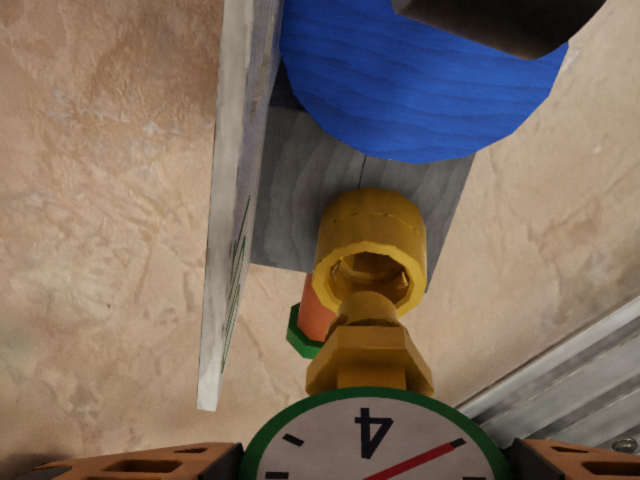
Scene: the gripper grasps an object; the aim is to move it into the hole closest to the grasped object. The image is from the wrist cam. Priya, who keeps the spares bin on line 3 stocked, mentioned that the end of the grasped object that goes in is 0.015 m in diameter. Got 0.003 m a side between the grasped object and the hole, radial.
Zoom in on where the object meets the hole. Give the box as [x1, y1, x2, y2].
[130, 90, 520, 480]
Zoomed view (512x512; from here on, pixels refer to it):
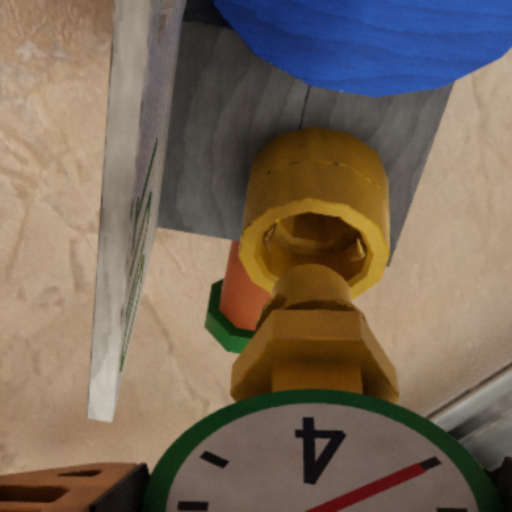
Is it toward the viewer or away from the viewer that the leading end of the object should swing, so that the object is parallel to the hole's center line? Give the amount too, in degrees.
11.8° toward
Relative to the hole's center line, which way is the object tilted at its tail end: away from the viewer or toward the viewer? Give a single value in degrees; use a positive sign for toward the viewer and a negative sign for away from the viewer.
11.8
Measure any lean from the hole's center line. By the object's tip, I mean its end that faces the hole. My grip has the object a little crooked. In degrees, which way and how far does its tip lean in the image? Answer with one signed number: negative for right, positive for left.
3.2°
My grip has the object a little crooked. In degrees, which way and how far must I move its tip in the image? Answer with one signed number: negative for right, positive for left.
-3.2°
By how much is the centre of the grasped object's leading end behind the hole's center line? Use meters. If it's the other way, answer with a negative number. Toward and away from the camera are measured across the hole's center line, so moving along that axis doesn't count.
-0.0018
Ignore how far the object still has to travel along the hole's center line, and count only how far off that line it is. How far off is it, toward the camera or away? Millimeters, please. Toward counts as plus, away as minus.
+1.8 mm
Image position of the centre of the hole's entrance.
(313, 255)
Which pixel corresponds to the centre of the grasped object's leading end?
(310, 292)
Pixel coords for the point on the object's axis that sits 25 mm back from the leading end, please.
(313, 380)
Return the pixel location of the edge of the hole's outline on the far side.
(311, 294)
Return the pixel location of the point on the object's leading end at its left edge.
(272, 291)
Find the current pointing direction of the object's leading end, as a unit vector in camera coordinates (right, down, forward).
[0.03, -0.50, 0.87]
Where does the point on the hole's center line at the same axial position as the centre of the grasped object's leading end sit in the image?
(310, 299)
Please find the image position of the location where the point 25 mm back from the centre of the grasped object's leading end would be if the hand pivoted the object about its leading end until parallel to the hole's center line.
(304, 401)
